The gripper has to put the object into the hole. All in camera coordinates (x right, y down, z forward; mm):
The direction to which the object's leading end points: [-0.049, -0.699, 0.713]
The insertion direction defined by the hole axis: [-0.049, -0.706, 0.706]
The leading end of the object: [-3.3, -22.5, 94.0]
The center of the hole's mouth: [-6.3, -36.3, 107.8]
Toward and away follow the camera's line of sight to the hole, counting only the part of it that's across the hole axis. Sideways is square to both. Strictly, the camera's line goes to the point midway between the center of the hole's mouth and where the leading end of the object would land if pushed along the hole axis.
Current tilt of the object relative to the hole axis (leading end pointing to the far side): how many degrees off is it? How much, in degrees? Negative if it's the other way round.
1

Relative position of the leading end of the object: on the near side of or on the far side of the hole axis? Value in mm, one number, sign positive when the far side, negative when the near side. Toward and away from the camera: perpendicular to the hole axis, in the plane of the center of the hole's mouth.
0.0

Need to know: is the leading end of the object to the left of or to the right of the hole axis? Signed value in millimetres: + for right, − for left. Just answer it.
2.1
